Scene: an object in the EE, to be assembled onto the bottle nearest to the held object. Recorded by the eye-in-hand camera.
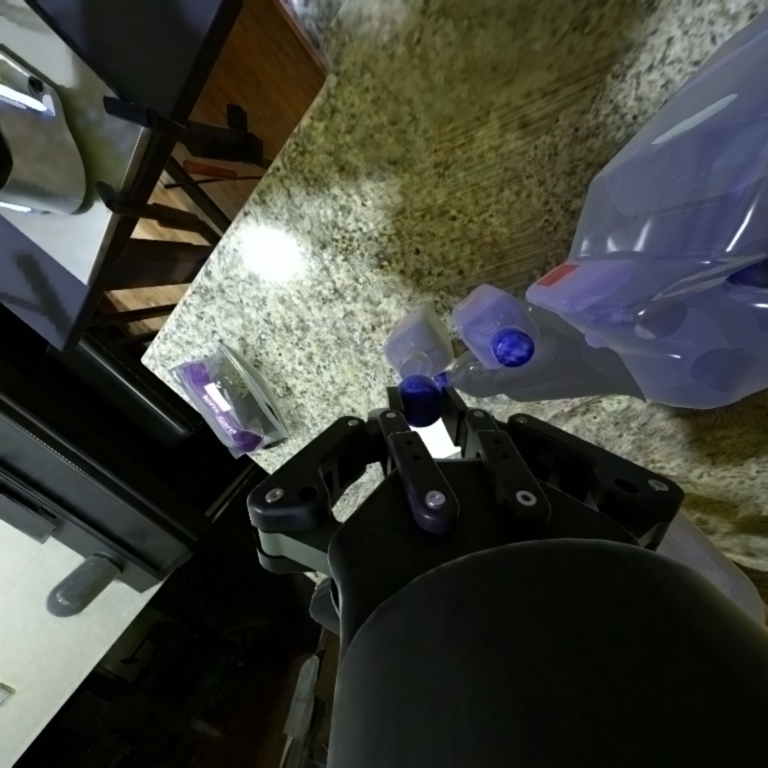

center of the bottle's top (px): [414, 372]
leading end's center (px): [417, 395]
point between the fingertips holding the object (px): [418, 399]
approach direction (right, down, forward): [0.16, -0.42, 0.89]
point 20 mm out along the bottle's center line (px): [413, 382]
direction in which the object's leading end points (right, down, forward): [-0.03, -0.39, 0.92]
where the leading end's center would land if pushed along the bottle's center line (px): [420, 365]

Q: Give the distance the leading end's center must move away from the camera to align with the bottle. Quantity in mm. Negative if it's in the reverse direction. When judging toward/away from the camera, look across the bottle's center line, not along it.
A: 7.8

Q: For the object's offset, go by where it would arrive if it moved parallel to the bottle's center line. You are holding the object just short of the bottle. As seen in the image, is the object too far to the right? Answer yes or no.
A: Yes

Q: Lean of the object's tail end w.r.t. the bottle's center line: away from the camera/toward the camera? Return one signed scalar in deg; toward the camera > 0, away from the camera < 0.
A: 2.9

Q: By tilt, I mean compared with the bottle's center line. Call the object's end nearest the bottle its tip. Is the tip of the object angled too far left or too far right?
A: Too far left

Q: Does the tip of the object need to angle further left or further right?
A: Further right
